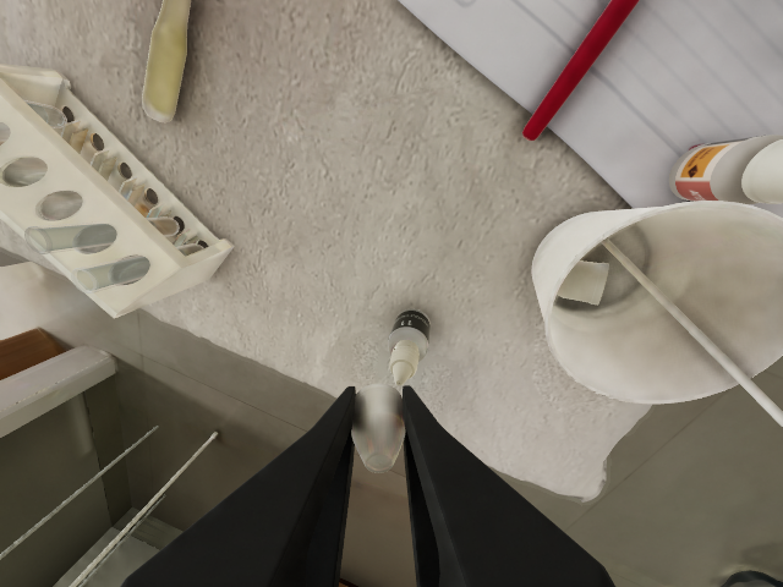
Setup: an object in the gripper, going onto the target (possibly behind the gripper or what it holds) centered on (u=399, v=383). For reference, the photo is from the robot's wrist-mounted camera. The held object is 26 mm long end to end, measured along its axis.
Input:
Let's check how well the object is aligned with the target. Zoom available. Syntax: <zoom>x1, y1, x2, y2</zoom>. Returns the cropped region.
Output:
<zoom>310, 330, 460, 480</zoom>
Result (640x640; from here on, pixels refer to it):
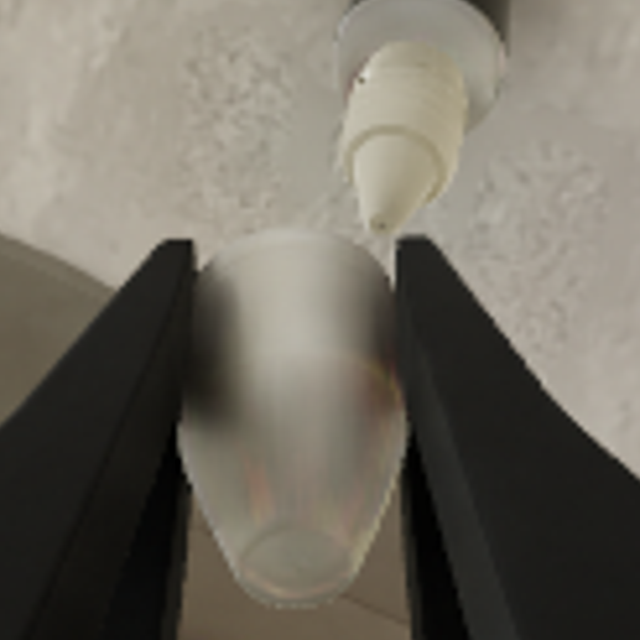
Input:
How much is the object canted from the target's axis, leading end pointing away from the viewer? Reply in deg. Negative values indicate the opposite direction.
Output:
4
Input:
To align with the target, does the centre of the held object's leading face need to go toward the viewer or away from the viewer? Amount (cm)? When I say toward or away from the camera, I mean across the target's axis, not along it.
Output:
Away, 0.08 cm
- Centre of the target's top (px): x=381, y=225
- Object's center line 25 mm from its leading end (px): x=297, y=560
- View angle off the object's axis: 43°
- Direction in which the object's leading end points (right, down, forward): [-0.06, -0.37, 0.93]
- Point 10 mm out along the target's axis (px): x=362, y=293
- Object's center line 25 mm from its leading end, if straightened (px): x=205, y=556
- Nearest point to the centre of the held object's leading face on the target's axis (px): x=350, y=337
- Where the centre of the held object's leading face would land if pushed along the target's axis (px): x=329, y=200
